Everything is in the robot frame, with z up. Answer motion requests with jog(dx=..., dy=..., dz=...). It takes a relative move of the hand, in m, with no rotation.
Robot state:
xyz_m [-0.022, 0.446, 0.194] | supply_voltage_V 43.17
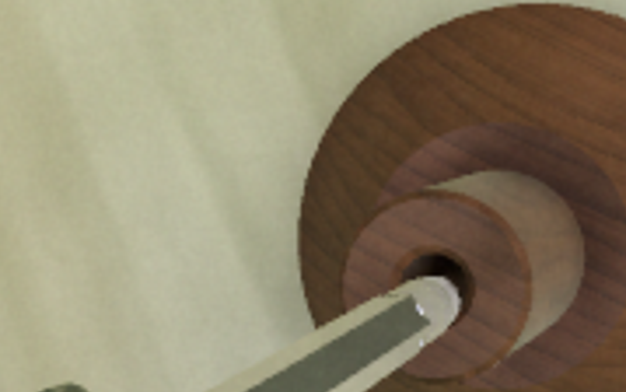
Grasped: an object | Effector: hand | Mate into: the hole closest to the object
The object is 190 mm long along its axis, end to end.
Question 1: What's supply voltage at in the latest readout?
43.17 V
